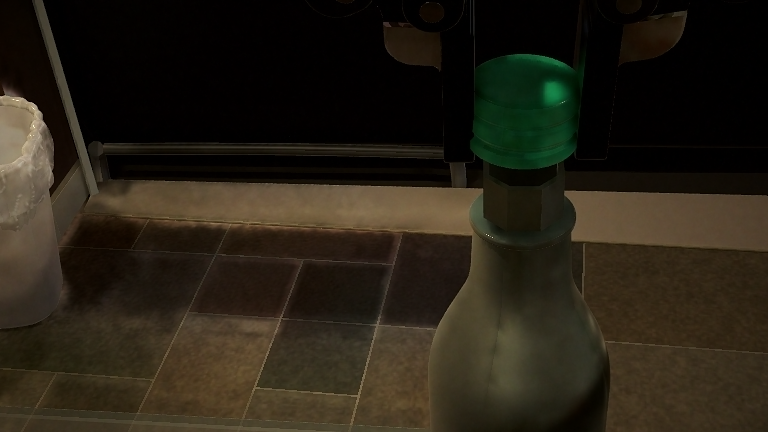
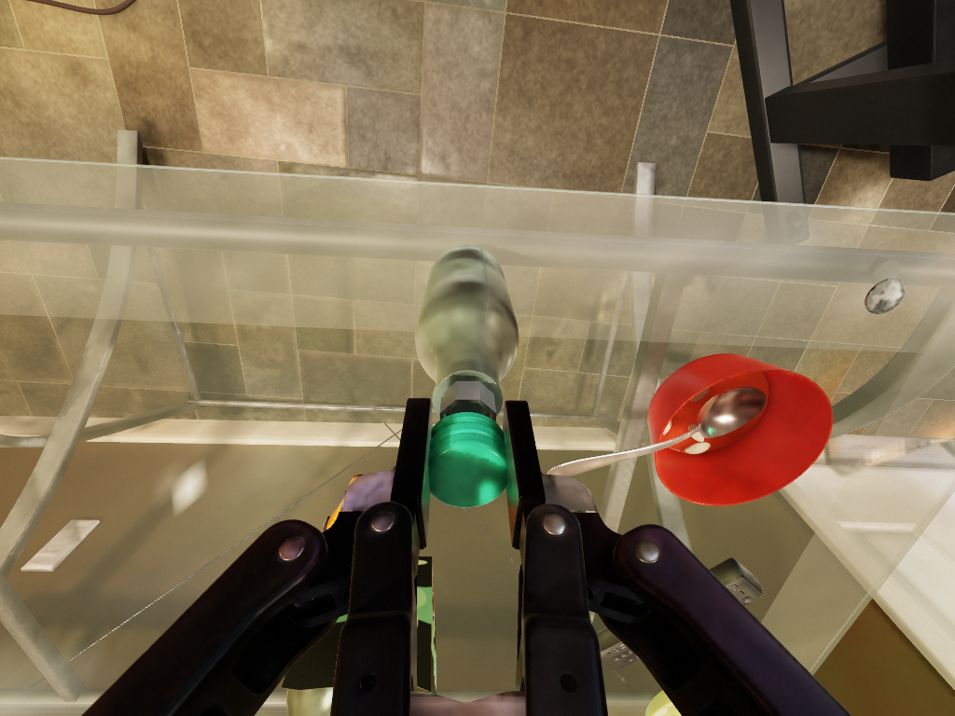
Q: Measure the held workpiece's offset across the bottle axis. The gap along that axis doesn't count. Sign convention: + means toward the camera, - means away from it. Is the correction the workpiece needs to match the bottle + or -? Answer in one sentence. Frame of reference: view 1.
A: The correction is -.
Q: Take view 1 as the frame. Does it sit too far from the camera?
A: No.
